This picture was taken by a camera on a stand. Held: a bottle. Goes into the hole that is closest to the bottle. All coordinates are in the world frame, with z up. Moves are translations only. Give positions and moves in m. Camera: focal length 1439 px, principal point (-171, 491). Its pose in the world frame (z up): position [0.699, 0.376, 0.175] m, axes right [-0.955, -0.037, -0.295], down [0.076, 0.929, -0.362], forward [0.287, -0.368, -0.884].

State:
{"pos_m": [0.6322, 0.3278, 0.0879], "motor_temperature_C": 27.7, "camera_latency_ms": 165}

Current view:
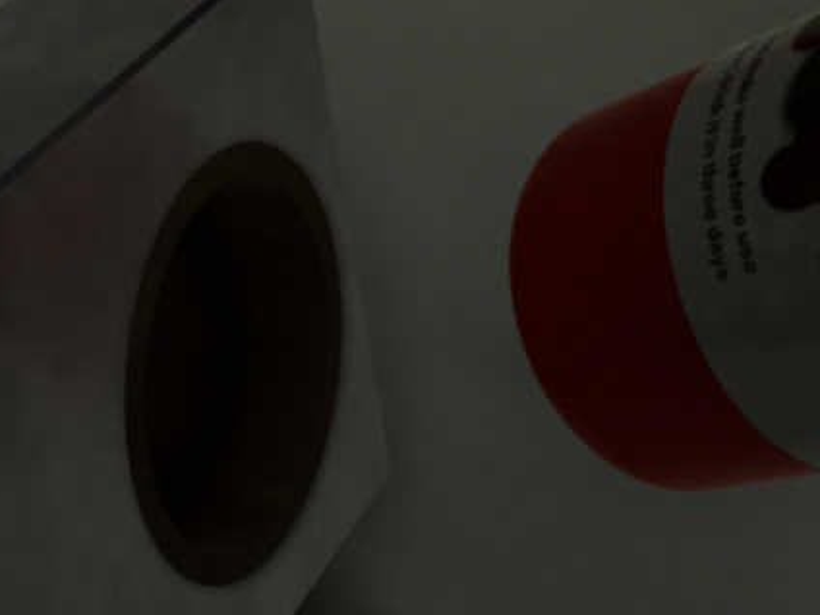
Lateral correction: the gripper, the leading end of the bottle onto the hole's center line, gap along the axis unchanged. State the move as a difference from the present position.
[0.0069, 0.0104, 0.0075]

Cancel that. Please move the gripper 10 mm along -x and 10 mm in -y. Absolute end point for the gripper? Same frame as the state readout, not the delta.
[0.6222, 0.3178, 0.0879]
